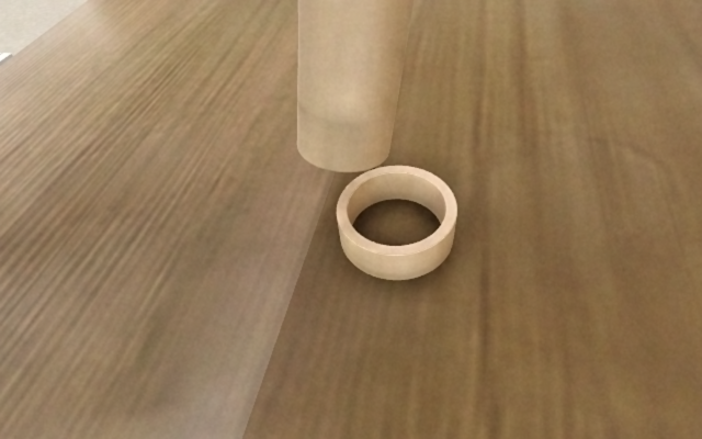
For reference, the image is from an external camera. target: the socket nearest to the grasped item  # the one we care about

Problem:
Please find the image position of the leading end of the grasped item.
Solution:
(343, 147)

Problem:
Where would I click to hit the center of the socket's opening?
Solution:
(395, 206)

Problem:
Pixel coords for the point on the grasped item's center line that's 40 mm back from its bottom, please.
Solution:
(352, 16)

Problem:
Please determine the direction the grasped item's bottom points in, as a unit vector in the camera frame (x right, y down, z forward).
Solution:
[-0.07, 0.75, 0.66]

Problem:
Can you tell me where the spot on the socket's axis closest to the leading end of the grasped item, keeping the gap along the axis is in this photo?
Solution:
(395, 166)

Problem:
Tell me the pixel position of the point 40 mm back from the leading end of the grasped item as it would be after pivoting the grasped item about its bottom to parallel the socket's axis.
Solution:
(328, 25)

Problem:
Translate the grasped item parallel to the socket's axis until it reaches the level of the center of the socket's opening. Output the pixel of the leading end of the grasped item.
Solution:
(348, 187)

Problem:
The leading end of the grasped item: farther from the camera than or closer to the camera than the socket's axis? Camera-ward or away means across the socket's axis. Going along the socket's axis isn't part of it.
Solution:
farther

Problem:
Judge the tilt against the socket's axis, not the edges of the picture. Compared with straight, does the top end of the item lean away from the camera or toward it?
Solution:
away

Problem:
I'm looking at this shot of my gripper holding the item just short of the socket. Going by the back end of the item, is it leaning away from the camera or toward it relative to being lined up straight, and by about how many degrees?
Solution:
Away from the camera, 8.4°

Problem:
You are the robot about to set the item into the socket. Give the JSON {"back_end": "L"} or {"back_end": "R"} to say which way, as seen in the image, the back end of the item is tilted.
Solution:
{"back_end": "R"}

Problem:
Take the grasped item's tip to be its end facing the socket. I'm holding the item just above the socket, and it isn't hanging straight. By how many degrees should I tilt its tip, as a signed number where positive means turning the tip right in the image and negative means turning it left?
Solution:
8.9°
